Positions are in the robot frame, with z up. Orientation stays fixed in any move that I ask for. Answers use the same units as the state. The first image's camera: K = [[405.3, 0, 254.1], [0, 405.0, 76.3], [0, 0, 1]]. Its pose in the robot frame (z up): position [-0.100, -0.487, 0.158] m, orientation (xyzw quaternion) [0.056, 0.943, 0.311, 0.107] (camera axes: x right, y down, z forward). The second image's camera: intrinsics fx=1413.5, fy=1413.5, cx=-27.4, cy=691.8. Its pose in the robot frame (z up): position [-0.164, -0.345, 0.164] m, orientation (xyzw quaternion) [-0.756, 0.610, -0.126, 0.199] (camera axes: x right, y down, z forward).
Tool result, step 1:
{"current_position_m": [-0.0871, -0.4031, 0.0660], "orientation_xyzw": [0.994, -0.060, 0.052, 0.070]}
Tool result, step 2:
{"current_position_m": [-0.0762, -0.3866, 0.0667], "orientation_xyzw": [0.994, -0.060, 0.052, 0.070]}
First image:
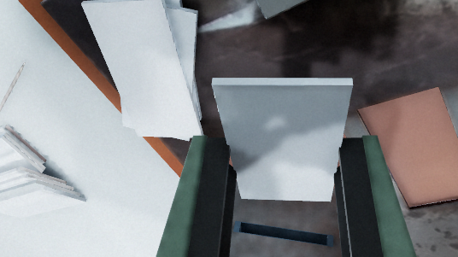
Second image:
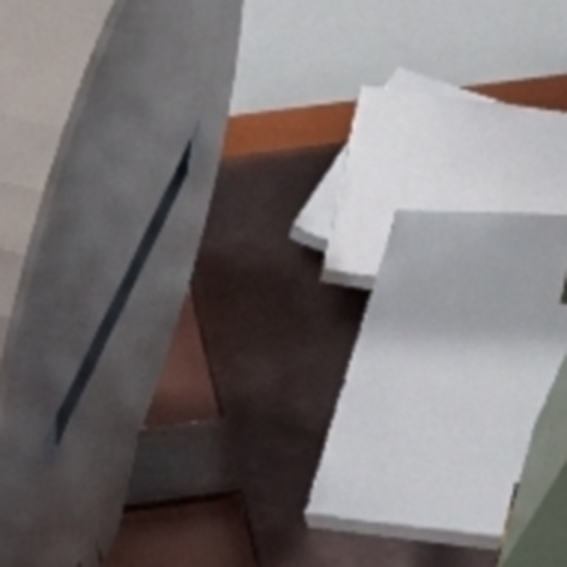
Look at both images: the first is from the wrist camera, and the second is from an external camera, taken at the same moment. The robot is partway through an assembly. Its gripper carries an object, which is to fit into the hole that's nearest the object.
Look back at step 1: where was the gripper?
[-0.0871, -0.4031, 0.0660]

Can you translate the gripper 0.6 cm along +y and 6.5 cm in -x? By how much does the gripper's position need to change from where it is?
[-0.0650, 0.0060, 0.0000]
